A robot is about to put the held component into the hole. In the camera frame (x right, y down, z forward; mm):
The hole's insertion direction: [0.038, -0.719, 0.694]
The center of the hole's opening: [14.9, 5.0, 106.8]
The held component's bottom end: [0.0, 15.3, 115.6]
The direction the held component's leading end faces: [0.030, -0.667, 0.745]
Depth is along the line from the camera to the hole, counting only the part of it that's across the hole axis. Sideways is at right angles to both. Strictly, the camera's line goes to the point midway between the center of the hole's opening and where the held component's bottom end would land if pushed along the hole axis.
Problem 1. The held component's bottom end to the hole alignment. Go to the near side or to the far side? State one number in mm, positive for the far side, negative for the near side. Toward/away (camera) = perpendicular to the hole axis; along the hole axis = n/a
-12.7
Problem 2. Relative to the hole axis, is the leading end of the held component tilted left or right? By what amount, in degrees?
1° left
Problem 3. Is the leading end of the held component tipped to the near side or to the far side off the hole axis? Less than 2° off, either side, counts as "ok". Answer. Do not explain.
far side
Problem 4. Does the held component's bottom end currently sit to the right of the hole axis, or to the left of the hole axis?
left
